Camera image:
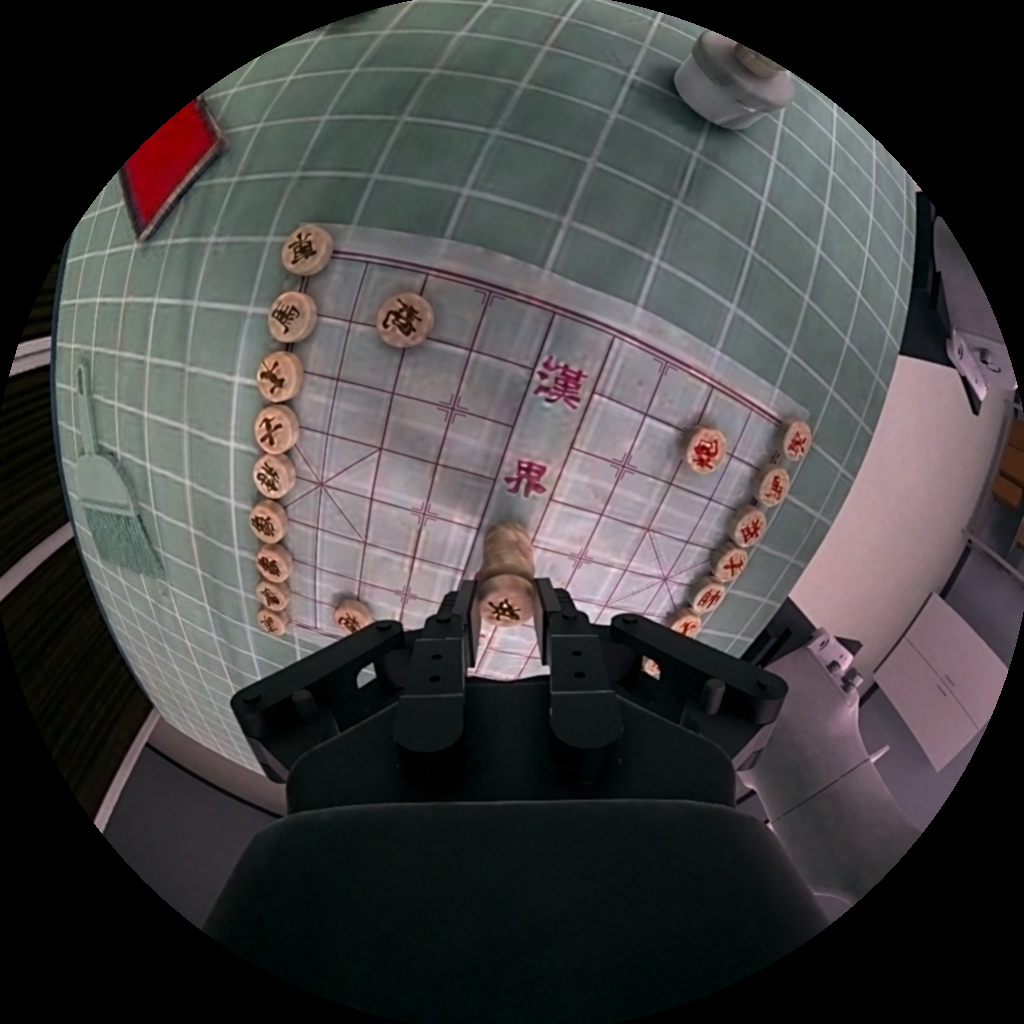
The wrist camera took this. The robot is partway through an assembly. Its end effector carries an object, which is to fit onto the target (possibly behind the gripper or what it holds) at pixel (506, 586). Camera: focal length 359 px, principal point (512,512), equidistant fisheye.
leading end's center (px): (506,593)
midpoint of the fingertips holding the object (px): (507,606)
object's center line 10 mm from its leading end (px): (507,610)
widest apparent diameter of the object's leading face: 57 px
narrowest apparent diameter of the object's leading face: 38 px
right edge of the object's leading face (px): (534,592)
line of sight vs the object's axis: 47°
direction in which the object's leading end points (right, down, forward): [-0.03, -0.55, 0.83]
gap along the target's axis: 0.21 cm
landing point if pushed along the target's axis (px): (506,590)
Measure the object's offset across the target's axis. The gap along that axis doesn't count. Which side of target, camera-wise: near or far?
Far.
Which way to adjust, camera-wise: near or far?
Near.
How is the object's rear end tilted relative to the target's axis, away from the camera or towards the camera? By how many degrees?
8° away
